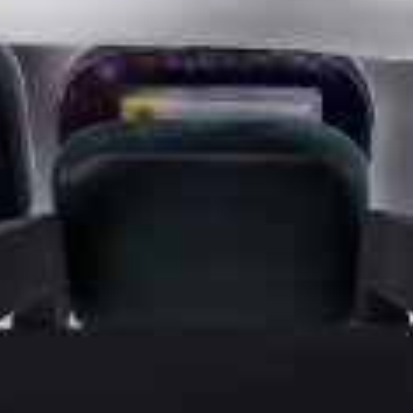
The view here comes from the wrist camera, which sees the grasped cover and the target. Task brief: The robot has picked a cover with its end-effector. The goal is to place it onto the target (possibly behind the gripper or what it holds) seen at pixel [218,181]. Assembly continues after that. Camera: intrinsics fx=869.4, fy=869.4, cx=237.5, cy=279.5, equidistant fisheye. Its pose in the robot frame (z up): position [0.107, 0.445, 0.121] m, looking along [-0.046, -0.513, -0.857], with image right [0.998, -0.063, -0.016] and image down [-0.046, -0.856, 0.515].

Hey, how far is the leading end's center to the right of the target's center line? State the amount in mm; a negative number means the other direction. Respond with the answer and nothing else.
0
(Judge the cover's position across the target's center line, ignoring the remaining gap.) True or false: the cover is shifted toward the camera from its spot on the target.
False
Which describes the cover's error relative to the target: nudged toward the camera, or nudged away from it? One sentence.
It's nudged away from the camera.
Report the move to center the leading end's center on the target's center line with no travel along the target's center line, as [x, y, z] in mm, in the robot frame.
[1.7, 8.4, 0.0]
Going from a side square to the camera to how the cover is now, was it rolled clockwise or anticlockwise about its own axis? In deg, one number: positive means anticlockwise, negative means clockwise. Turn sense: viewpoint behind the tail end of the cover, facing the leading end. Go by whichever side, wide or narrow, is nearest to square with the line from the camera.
+9
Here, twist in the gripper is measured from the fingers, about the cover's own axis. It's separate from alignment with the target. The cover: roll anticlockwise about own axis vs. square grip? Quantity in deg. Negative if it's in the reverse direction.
+1
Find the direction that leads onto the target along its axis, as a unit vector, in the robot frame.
[0.00, 0.00, -1.00]
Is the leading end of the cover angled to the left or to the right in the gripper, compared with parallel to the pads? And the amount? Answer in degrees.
Hard to tell from this view: probably between 8 degrees left and 22 degrees right. A closer look or another angle would help.
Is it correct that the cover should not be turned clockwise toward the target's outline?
No
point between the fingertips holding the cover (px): (210, 250)
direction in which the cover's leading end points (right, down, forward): [0.04, -0.52, 0.85]
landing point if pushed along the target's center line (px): (211, 232)
